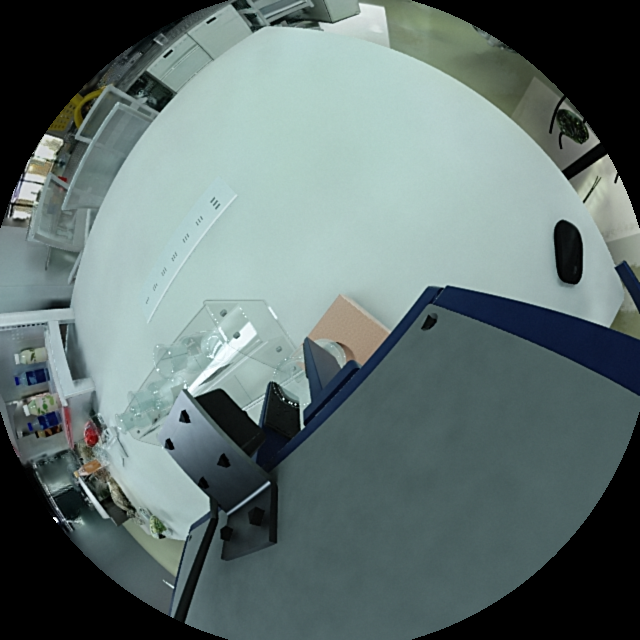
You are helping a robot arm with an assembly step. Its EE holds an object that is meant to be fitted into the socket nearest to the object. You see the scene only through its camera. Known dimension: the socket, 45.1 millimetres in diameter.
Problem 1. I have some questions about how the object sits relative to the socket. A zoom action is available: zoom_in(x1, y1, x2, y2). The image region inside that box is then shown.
zoom_in(240, 300, 370, 430)
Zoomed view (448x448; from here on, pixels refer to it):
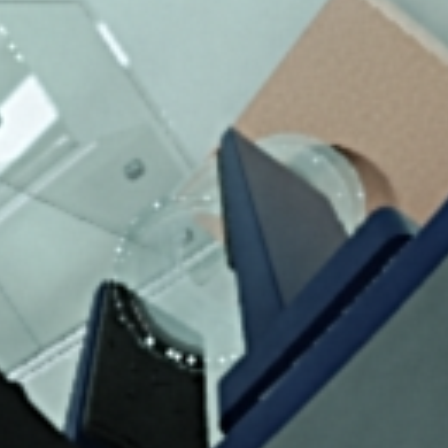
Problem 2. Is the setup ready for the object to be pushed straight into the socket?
No. Tilt the object's back end 2° left and 5° toward the bottom of the picture, pivoting on its leading end. Move the object 6.8 mm right and 7.1 mm toward the bottom of the picture. Then slide it straight in.
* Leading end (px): (293, 206)
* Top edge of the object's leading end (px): (294, 133)
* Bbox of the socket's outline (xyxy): [262, 144, 400, 280]
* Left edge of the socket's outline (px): (261, 209)
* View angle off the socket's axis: 19°
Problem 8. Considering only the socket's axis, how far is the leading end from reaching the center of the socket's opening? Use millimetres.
Hard to tell at this size: roughly 10 to 37 mm. A closer look would settle it.
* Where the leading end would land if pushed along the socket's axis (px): (309, 191)
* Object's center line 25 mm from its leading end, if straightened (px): (270, 229)
